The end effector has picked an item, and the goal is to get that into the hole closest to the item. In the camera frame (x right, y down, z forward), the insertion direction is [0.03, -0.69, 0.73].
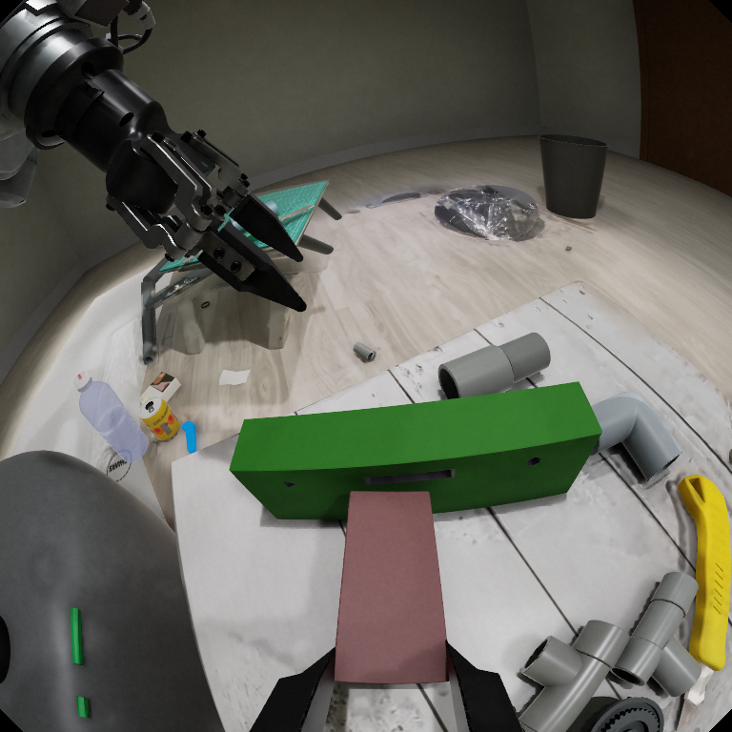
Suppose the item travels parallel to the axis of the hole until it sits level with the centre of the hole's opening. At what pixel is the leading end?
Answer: (389, 483)
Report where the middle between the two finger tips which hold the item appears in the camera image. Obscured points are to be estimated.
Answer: (392, 647)
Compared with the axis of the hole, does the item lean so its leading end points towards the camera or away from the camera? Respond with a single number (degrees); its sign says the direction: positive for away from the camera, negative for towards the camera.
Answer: 5
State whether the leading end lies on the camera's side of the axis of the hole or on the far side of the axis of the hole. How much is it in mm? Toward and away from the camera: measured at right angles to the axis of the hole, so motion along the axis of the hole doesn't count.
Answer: Far side, 4.9 mm
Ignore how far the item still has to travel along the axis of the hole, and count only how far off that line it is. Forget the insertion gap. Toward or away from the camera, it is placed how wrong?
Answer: Too far away from the camera
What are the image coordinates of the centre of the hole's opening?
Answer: (409, 477)
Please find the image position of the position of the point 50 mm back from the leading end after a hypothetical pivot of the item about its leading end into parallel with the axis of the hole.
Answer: (389, 602)
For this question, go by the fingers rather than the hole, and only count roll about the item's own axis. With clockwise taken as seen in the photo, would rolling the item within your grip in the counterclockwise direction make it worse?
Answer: No
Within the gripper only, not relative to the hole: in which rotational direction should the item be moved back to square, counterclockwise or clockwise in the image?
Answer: Counterclockwise
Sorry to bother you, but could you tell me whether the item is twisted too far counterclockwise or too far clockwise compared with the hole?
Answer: Clockwise
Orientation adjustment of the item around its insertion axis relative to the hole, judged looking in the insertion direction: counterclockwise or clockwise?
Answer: counterclockwise
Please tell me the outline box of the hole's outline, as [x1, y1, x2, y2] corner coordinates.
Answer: [366, 469, 451, 484]
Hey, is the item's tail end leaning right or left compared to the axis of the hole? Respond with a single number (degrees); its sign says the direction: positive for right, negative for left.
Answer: 1
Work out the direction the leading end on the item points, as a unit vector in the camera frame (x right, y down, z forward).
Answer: [0.02, -0.62, 0.78]
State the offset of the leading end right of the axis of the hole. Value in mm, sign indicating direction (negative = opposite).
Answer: -9.3
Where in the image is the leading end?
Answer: (389, 494)
